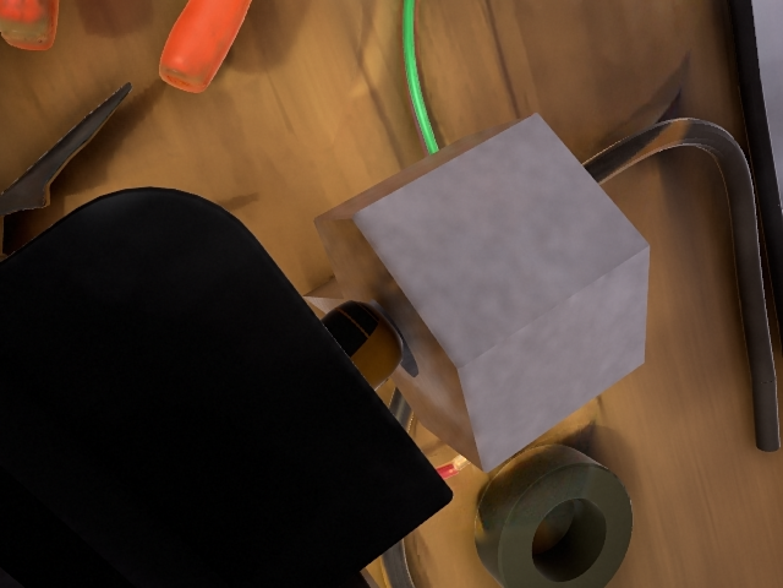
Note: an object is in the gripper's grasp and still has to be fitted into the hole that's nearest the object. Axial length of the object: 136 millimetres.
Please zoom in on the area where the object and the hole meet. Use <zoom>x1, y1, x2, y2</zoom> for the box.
<zoom>290, 220, 480, 410</zoom>
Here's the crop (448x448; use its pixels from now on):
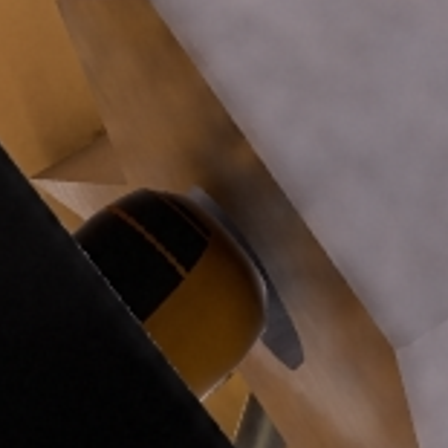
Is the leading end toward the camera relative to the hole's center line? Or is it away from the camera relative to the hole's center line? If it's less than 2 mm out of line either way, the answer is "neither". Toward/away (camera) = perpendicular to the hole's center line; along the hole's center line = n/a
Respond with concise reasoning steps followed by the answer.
Leading end at [226, 239], hole at [243, 279]
Gap along the axis ≈ 0.6 mm
Pushed straight in, it lands at [232, 235]
Its miss has a component of 13.5 px toward the camera
Scale that way ≈ 2.72 px/mm
Offset = 13.5 / 2.72 = 5.0 mm
=> toward
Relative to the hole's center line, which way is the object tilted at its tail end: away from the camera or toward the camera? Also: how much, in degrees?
0°
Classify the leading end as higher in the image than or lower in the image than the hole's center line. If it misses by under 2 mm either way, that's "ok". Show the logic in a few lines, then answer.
Leading end at [226, 239], hole at [243, 279]
Gap along the axis ≈ 0.6 mm
Pushed straight in, it lands at [232, 235]
Its miss has a component of 42.5 px up in the image
Scale that way ≈ 12.95 px/mm
Offset = 42.5 / 12.95 = 3.3 mm
=> higher
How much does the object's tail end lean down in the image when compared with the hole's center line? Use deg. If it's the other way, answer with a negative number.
10
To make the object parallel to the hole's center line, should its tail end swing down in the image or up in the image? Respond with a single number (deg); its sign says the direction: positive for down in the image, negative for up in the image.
-10
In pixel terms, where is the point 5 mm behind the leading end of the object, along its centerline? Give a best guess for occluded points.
[177, 282]
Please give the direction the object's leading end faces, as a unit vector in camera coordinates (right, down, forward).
[0.73, -0.64, 0.24]
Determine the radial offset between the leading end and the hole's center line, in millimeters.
5.9 mm
